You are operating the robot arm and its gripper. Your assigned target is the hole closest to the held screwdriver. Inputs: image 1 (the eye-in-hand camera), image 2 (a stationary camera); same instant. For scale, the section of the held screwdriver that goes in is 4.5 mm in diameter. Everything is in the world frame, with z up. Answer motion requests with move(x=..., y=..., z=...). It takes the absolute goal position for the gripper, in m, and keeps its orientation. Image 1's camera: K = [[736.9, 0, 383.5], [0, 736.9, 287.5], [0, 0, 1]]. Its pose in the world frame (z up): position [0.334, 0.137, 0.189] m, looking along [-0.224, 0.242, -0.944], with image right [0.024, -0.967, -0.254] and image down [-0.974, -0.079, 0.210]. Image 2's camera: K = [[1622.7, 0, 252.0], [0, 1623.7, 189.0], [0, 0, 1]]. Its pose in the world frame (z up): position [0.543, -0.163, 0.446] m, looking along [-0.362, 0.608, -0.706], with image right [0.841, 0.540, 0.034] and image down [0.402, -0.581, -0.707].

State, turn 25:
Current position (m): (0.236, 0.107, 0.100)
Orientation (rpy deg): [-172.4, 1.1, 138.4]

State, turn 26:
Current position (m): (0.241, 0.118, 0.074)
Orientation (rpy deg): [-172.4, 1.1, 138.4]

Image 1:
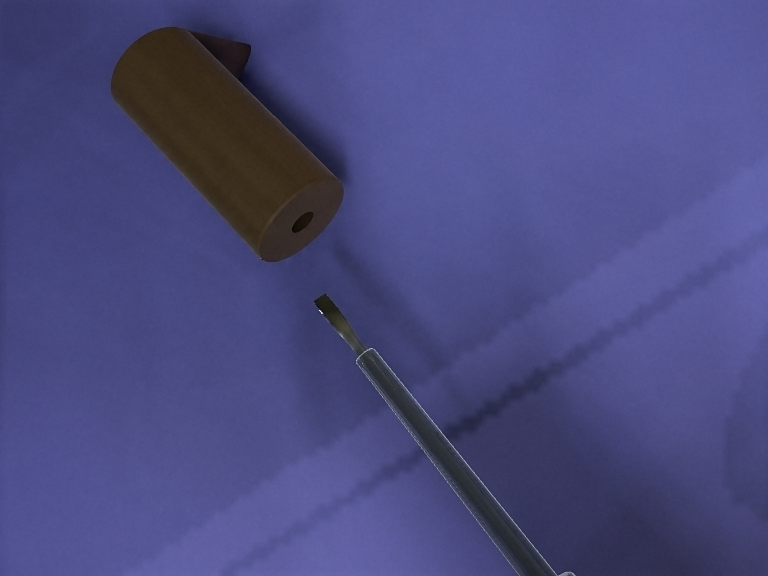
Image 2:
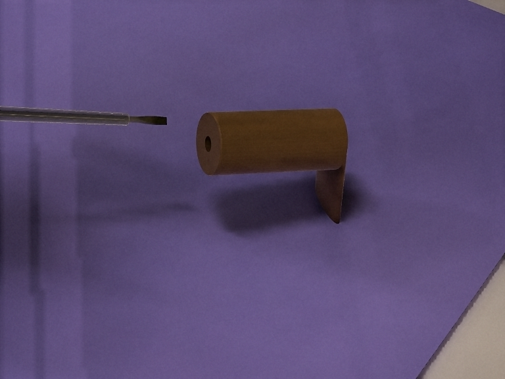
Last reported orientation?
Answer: [-172.4, 1.1, 138.4]

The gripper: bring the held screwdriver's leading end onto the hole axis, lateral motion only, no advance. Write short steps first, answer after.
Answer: Now at (0.241, 0.118, 0.074)
Move by (0.004, -0.005, -0.006)
x: 0.241 + 0.004 = 0.245
y: 0.118 - 0.005 = 0.113
z: 0.074 - 0.006 = 0.068
Answer: move(x=0.245, y=0.113, z=0.068)

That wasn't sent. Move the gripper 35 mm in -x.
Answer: move(x=0.206, y=0.118, z=0.074)
